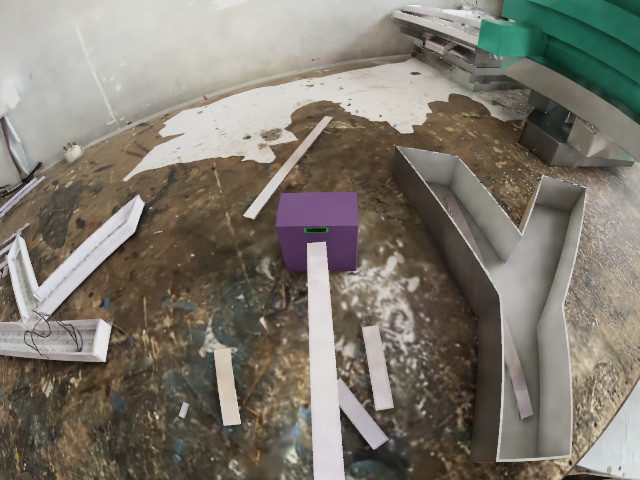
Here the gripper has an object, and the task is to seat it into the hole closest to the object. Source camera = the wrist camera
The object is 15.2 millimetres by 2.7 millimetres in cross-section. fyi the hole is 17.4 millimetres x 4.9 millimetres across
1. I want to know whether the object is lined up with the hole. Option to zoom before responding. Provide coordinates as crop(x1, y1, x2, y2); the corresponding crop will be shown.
crop(250, 180, 370, 300)
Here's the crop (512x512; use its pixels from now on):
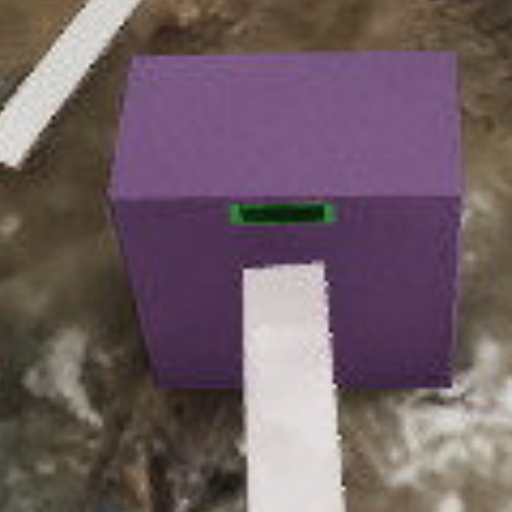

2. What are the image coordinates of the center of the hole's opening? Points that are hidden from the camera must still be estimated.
(282, 213)

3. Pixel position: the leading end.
(283, 271)

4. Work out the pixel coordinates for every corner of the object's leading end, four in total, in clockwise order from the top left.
(243, 270), (322, 262), (324, 273), (244, 280)

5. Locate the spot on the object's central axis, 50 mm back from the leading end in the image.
(294, 480)

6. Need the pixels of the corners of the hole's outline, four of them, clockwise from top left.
(239, 206), (323, 205), (324, 221), (241, 222)

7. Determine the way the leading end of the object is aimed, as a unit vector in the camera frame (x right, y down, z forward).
[-0.04, -0.67, 0.74]

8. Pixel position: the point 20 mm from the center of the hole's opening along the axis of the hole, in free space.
(277, 291)

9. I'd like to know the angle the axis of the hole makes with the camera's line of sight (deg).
49°

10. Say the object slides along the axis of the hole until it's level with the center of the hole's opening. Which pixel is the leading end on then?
(288, 185)

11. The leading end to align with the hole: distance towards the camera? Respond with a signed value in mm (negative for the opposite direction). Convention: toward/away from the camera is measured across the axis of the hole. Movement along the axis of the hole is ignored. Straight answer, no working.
-8.8

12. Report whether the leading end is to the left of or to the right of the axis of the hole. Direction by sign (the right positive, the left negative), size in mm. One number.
1.0

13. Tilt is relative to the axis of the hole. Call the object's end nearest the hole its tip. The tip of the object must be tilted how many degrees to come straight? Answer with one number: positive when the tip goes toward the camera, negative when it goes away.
+9°

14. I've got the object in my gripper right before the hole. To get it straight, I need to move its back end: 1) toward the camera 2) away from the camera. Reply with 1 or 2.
2
